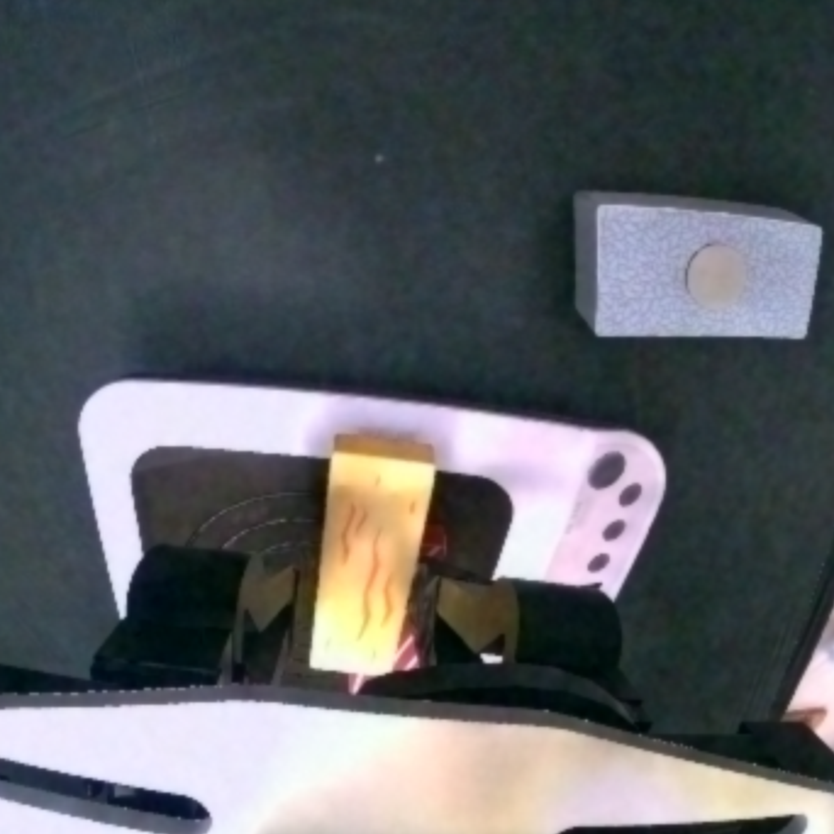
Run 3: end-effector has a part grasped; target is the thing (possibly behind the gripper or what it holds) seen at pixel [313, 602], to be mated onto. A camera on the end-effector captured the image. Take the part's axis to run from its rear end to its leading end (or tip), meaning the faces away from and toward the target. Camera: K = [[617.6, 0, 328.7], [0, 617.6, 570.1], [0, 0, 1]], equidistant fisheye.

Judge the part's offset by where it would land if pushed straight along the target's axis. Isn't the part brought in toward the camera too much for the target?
Yes

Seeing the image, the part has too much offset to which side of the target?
The right

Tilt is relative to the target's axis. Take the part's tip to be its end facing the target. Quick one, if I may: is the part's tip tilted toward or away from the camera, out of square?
Away

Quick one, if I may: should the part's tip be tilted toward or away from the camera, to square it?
Toward

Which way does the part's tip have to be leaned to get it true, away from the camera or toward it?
Toward
